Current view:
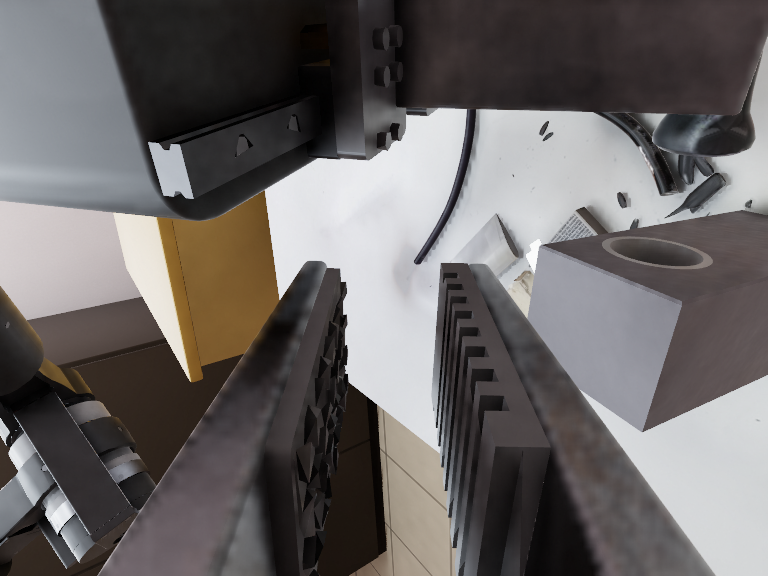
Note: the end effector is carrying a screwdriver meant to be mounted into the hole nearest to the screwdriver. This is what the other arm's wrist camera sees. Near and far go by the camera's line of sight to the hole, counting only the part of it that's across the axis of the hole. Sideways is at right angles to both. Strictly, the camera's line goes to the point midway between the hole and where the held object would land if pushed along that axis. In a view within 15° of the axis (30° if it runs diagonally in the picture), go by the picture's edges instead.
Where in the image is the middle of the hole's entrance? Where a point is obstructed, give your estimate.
(654, 251)

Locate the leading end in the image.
(698, 148)

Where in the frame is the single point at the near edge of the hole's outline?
(650, 263)

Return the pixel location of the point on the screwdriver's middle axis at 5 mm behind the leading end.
(704, 124)

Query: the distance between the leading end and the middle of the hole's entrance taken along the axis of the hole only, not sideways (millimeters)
23.0 mm

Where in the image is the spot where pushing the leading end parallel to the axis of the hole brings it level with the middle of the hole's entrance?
(669, 250)

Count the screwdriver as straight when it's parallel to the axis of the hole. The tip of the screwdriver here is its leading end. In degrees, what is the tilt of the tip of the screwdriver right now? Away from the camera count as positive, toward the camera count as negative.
+8.4°

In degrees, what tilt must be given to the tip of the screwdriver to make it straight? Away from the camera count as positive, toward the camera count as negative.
-8.4°

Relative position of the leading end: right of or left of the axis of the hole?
Right

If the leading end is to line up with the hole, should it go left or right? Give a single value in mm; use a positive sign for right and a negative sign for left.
-2.8

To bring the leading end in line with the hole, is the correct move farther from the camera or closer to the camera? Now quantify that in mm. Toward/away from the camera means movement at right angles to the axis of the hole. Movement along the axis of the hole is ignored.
Closer, 3.1 mm

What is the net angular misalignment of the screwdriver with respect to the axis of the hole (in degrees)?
8.4°
